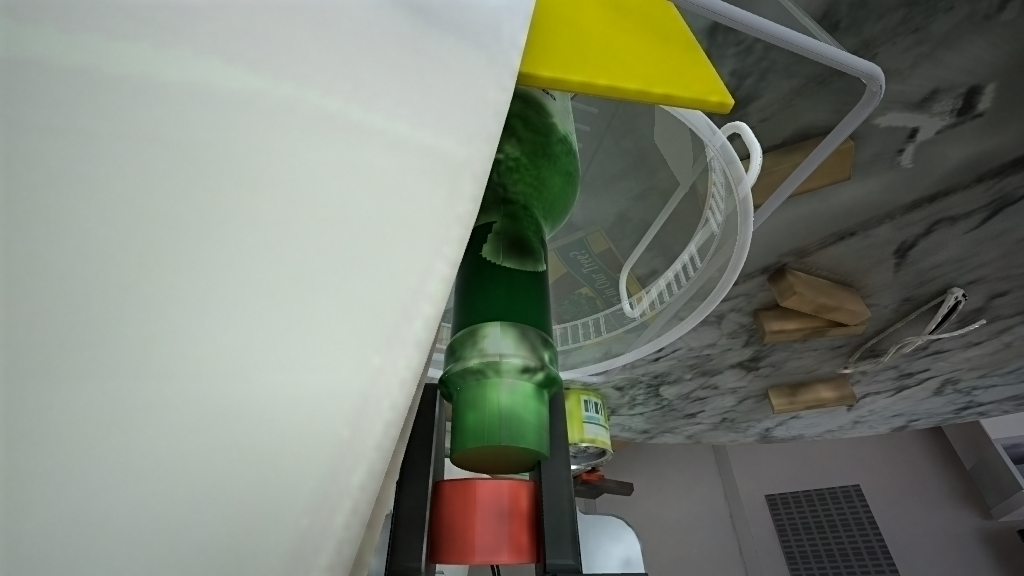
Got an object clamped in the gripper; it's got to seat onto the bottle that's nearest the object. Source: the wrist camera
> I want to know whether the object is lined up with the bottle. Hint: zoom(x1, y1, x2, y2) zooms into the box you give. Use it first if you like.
zoom(340, 336, 580, 576)
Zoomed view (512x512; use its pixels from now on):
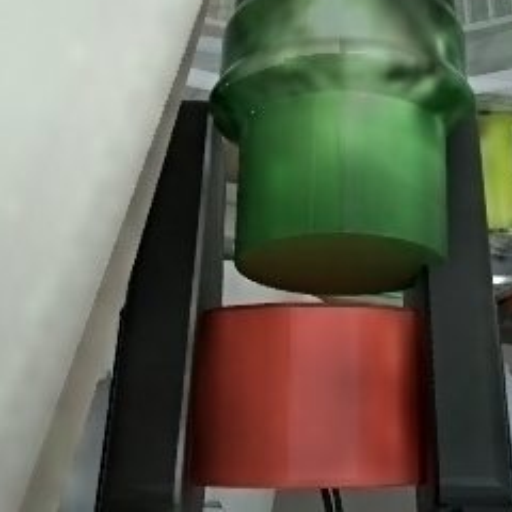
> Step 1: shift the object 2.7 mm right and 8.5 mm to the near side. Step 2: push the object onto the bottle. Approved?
Not yet. Swing the object's rear end 7.9° to the near side, pivoting on its leading end. Then make that move, and guide it straight on.
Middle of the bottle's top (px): (341, 268)
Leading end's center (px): (312, 315)
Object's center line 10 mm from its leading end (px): (310, 429)
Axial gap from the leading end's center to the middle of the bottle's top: 2.2 mm
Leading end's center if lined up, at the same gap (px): (340, 292)
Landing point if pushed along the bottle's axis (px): (313, 292)
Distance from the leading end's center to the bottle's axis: 8.9 mm
